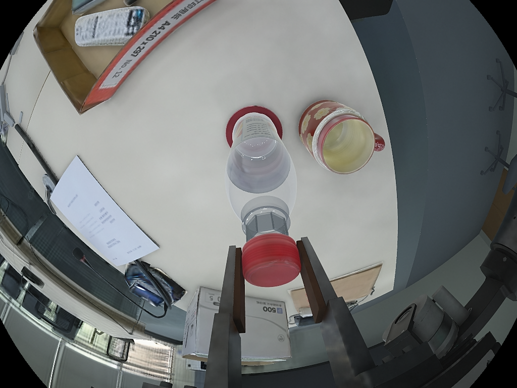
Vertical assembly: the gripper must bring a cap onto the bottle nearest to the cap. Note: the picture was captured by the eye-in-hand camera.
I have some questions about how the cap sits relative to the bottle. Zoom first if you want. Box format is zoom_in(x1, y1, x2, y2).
zoom_in(230, 210, 330, 310)
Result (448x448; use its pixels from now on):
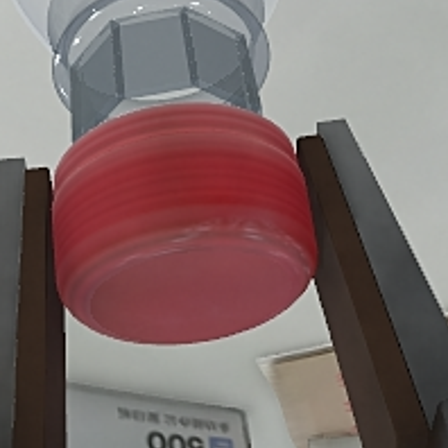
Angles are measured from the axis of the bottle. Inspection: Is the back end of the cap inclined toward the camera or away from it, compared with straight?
The back end is inclined 4° away from the camera.
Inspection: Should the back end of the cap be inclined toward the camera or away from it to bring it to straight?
The back end should be inclined 4° toward the camera.
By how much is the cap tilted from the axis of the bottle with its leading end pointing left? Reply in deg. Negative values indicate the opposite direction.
0
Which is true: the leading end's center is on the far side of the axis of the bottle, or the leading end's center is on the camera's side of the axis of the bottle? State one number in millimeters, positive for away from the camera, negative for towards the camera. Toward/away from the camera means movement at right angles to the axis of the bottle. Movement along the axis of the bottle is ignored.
0.6
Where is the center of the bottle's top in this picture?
(172, 149)
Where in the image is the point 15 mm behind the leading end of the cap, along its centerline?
(188, 277)
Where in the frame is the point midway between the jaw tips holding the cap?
(176, 193)
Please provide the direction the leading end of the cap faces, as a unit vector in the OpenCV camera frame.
[-0.07, -0.62, 0.78]
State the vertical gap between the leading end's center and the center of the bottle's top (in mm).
4.3 mm
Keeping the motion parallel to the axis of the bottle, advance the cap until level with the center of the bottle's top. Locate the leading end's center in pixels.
(172, 152)
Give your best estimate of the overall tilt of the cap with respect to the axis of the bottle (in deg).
4°
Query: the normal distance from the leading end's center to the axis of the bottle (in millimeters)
0.6 mm
